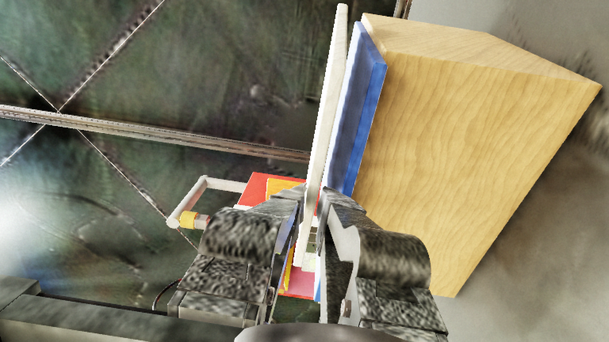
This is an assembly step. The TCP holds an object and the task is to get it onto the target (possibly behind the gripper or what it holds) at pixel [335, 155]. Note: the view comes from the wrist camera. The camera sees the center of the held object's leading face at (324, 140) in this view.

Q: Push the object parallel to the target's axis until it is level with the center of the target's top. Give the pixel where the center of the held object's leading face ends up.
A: (342, 143)
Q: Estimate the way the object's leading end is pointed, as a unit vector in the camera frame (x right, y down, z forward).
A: [0.99, 0.17, 0.00]
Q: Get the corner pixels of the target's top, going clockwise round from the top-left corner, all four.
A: (355, 20), (374, 61), (313, 302), (319, 191)
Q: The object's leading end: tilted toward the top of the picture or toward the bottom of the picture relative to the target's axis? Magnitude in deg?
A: 0.8° down
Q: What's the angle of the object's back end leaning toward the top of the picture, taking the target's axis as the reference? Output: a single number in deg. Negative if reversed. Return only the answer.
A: 0.8
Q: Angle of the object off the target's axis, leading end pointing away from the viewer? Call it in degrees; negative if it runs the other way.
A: -0.8
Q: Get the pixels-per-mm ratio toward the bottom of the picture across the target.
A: 1.4
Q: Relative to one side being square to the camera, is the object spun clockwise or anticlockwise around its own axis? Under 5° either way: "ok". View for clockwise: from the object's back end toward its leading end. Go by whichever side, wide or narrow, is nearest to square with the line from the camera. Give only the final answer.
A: Clockwise
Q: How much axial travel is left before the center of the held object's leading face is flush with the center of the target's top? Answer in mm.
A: 11.5 mm
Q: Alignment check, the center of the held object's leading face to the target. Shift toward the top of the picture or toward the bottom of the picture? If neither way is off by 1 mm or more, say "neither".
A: Down
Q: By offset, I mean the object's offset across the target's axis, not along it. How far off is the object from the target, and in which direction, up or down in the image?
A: 9.0 mm up
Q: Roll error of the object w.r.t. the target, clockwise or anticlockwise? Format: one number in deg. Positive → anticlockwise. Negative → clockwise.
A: -7.4
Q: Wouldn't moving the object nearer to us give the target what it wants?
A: No
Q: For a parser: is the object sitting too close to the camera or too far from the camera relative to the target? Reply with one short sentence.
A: It is too close to the camera.
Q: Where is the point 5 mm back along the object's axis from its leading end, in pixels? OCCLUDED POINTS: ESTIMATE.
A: (316, 139)
